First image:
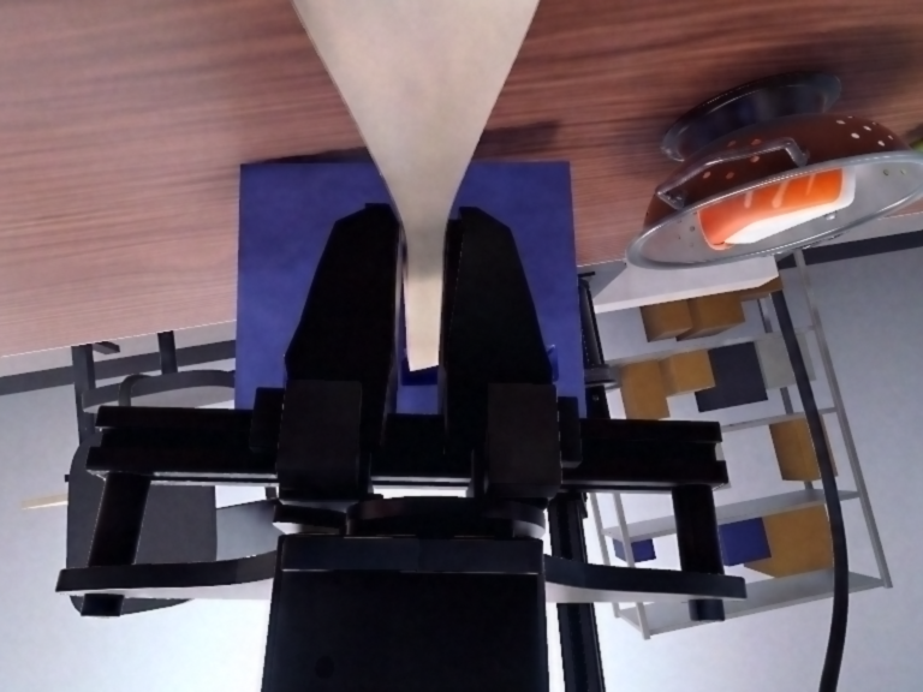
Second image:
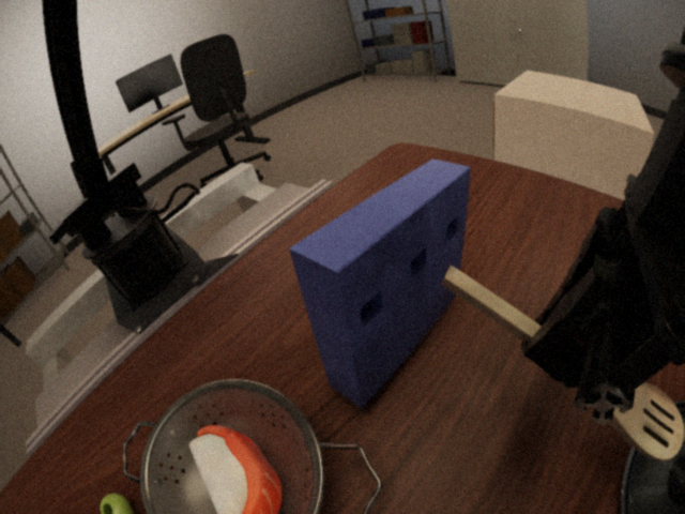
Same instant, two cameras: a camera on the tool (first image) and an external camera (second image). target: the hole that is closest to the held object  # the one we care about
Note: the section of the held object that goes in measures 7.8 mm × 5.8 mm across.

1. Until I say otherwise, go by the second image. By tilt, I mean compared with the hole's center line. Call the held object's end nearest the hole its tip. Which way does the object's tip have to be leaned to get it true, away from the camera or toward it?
Away
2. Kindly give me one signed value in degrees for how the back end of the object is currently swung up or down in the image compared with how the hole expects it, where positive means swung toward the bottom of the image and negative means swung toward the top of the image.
+10°
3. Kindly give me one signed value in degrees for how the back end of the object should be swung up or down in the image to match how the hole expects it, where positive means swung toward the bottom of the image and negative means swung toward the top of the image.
-10°
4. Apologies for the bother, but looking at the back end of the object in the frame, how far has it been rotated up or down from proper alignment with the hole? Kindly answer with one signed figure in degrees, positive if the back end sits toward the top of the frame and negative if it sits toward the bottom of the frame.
-10°
